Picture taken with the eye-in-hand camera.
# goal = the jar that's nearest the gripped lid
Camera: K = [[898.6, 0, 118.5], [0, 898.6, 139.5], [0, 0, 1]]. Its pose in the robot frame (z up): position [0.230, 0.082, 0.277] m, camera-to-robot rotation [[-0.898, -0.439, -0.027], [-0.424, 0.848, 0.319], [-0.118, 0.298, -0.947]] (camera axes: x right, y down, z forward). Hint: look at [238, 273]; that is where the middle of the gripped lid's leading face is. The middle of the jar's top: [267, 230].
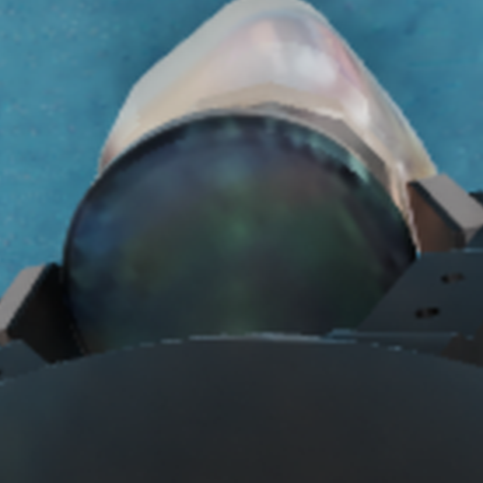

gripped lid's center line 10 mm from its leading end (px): [239, 292]
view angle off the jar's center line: 23 deg
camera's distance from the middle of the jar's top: 20.0 cm
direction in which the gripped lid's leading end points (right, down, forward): [0.12, -0.19, 0.97]
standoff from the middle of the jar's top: 20.4 mm
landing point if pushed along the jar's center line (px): [237, 233]
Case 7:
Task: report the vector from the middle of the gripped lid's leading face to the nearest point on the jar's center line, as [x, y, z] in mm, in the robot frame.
[-5.5, -3.6, 0.0]
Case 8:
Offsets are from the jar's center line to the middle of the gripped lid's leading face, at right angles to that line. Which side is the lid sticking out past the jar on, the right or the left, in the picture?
left
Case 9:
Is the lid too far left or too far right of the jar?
left
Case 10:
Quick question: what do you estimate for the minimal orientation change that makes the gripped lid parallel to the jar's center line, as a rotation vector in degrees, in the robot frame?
[-6, -3, 0]
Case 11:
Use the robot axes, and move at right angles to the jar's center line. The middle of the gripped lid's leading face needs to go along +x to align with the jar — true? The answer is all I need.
no
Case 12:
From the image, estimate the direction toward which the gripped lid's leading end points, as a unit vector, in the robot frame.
[-0.04, 0.10, -0.99]
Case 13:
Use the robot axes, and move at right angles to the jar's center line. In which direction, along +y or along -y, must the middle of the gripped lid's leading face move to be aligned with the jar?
-y
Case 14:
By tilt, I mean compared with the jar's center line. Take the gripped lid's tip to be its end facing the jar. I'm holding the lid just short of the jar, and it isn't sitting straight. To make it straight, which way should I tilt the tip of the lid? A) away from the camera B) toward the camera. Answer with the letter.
B
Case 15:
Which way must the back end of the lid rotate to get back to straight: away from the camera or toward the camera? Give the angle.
Away from the camera, 6°
